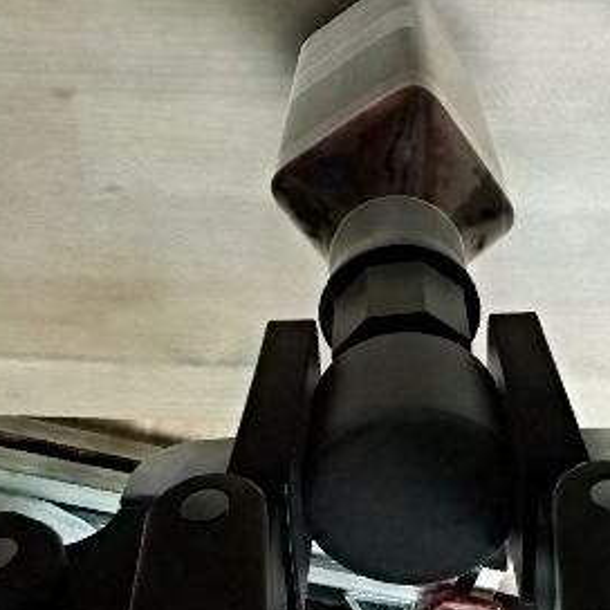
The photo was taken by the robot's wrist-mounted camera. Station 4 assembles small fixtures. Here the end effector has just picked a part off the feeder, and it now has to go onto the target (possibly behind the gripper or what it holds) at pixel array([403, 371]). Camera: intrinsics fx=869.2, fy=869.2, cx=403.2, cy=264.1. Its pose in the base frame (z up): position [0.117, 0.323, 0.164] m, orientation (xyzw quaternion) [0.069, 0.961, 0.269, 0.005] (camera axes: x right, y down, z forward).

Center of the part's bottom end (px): [406, 415]
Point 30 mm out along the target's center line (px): [410, 527]
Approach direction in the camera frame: [-0.03, -0.52, 0.86]
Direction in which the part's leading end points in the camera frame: [-0.02, -0.44, 0.90]
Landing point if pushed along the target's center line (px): [404, 370]
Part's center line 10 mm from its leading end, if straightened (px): [409, 467]
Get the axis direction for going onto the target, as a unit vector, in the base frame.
[0.00, 0.00, -1.00]
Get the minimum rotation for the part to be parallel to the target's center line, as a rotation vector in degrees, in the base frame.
[-5, 0, 0]
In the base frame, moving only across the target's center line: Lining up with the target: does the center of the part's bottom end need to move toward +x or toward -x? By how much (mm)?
+x, 0.2 mm
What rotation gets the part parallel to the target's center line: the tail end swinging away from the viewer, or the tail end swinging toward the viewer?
Away
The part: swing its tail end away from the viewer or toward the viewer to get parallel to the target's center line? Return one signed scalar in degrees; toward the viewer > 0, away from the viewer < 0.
-5.4
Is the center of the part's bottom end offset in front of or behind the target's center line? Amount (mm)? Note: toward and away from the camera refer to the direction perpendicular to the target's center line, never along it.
In front, 0.2 mm
